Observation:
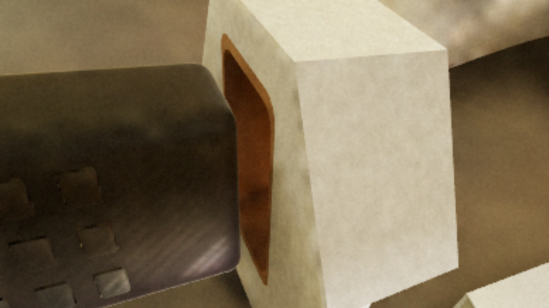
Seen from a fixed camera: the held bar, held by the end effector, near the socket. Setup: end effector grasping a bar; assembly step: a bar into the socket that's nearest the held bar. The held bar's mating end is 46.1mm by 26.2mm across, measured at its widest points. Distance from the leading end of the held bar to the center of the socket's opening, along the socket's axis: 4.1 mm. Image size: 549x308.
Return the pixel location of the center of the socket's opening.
(245, 168)
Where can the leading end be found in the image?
(228, 170)
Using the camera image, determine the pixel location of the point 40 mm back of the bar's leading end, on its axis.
(18, 208)
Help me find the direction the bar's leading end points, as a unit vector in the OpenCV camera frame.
[0.87, -0.19, 0.46]
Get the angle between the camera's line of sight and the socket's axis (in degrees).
77 degrees
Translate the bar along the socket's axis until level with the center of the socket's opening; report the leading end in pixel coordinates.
(245, 167)
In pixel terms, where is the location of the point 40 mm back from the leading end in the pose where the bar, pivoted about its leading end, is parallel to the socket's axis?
(17, 212)
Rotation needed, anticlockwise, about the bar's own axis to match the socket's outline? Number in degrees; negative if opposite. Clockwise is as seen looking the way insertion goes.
-1
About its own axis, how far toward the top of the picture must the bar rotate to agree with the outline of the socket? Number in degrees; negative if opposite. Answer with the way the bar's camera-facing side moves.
-1
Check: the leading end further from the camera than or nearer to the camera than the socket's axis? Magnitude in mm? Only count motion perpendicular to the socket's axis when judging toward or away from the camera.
0 mm
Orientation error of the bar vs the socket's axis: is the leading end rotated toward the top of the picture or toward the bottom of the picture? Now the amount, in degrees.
down, 1 degree
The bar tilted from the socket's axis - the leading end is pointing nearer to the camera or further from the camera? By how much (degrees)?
nearer, 1 degree
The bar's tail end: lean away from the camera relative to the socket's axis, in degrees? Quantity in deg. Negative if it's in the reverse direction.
1
